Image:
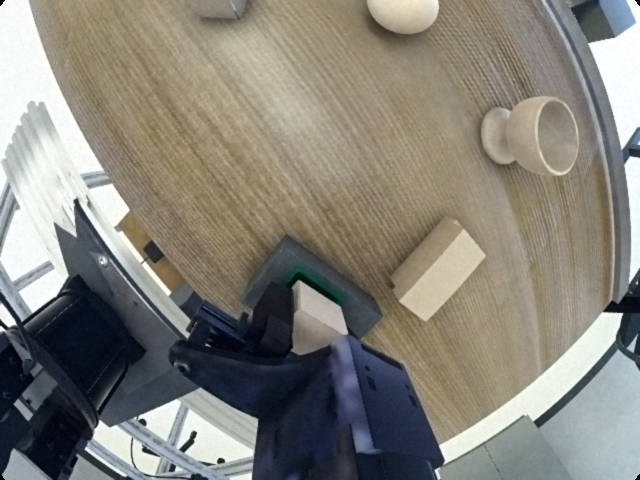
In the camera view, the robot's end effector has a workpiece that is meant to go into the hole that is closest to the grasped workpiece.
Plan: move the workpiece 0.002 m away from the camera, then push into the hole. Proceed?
Yes. It's already straight, so go ahead.
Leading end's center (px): (304,312)
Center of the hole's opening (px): (303,303)
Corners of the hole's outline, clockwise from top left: (297,270), (339,299), (308,332), (267,306)
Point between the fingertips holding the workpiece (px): (303,319)
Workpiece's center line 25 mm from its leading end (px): (306,339)
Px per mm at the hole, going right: 1.7
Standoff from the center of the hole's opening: 0.012 m
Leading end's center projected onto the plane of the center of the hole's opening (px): (304,301)
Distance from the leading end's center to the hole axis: 0.002 m
